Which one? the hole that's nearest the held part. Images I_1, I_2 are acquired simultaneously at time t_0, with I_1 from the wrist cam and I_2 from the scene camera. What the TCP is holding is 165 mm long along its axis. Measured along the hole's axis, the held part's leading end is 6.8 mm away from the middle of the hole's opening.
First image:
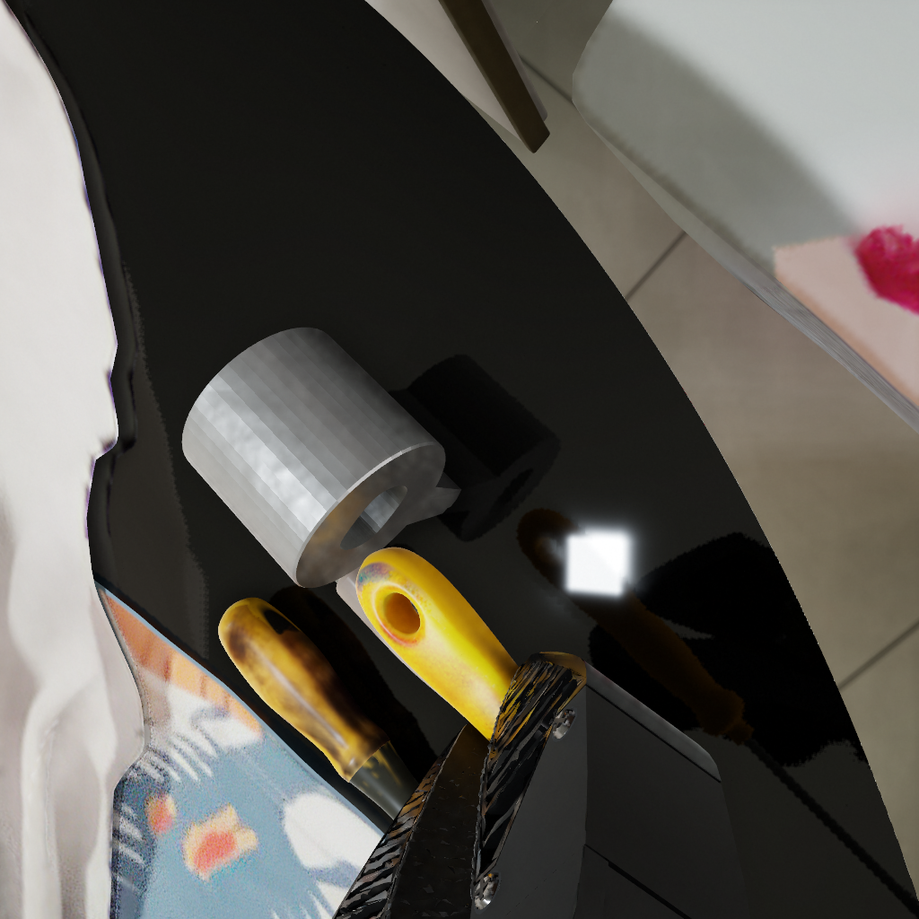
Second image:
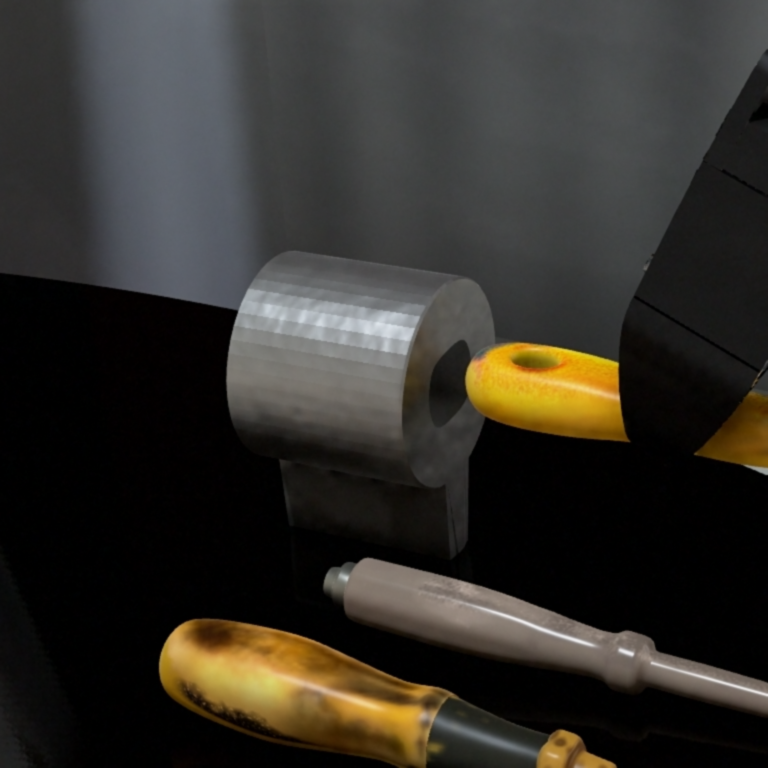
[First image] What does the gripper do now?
Shift the held part 7.2 mm right and 3.0 mm farther from the camera. Then push it straight in.
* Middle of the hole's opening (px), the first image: (374, 518)
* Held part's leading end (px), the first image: (367, 556)
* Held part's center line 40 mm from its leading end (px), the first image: (487, 687)
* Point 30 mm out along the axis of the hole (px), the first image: (460, 609)
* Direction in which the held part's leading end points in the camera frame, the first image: [-0.68, -0.68, 0.29]
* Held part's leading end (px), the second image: (467, 374)
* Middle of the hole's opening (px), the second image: (450, 383)
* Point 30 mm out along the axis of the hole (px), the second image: (577, 406)
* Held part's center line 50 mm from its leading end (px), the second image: (687, 416)
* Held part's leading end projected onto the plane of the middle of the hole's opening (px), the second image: (438, 369)
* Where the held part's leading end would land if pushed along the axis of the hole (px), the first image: (348, 536)
